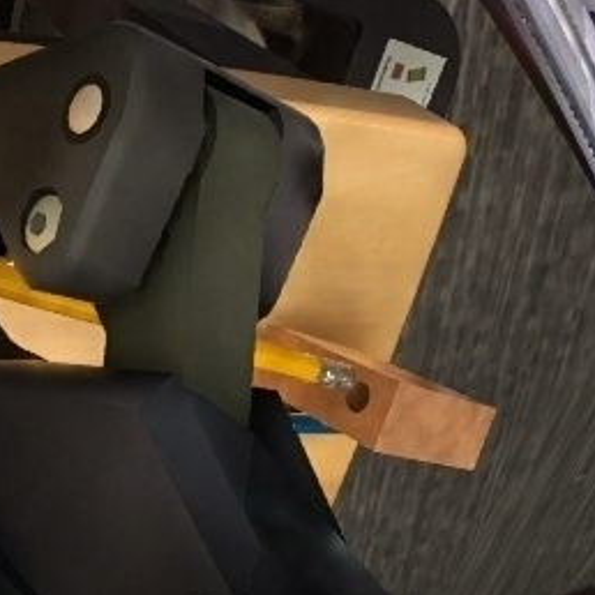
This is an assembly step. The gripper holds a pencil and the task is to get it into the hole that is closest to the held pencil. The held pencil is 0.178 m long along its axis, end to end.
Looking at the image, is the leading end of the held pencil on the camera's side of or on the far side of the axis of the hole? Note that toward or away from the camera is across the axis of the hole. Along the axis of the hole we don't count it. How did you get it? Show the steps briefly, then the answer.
Leading end at [345, 378], hole at [358, 396]
Gap along the axis ≈ 10.0 mm
Pushed straight in, it lands at [369, 384]
Its miss has a component of 7.5 px towards the camera
Scale that way ≈ 2.4 px/mm
Offset = 7.5 / 2.4 = 3.1 mm
=> Camera's side

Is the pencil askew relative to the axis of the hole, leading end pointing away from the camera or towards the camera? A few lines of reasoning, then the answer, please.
Leading end at [345, 378]
50 mm back along its center line: [213, 341]
If it were straight, that would be at [204, 339]
The difference has a component of 8.9 px towards the camera
At about 2.28 px/mm, that's 8.9 / 2.28 = 3.9 mm
Its rear end leans asin(3.9 / 50) = 4° that way, so its leading end points away from the camera
=> Away
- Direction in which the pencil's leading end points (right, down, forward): [0.73, 0.26, 0.63]
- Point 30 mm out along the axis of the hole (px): [282, 377]
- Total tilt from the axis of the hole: 4°
